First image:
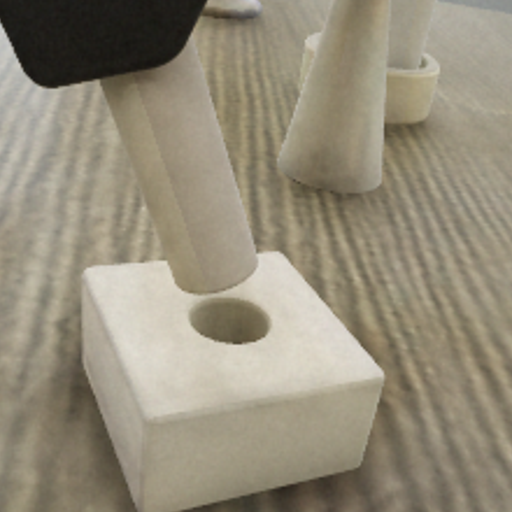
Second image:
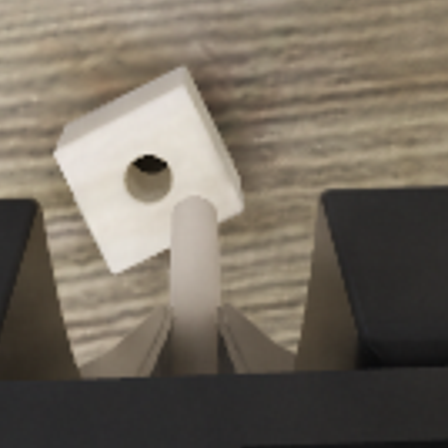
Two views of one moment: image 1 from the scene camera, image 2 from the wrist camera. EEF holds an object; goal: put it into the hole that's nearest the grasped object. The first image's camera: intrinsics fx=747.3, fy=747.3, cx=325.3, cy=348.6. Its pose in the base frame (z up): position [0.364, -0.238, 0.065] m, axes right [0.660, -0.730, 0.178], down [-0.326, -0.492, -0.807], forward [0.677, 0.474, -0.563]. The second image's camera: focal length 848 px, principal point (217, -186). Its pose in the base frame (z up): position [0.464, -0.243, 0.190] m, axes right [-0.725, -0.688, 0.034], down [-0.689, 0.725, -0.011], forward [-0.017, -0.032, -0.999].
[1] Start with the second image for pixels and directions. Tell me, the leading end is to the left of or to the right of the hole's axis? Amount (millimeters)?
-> 9.3 mm right
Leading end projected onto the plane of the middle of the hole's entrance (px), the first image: (208, 360)
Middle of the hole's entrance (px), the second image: (148, 180)
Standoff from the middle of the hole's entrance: 11.1 mm
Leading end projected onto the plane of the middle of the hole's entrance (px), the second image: (194, 187)
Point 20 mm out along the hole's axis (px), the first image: (250, 161)
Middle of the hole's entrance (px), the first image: (230, 317)
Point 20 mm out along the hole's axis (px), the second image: (143, 226)
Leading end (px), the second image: (194, 212)
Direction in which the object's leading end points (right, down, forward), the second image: [-0.02, -0.36, 0.93]
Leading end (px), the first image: (218, 274)
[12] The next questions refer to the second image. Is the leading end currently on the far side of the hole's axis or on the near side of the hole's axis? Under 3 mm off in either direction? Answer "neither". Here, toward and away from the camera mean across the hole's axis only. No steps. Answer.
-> neither
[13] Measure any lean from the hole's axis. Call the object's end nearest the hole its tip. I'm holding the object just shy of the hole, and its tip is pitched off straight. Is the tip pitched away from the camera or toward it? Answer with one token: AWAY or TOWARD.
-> TOWARD
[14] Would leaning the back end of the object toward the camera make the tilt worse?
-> No
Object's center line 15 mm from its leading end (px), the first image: (172, 133)
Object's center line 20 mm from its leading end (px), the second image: (194, 306)
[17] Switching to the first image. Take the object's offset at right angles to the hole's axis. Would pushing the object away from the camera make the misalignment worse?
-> No
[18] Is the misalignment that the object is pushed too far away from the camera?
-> No
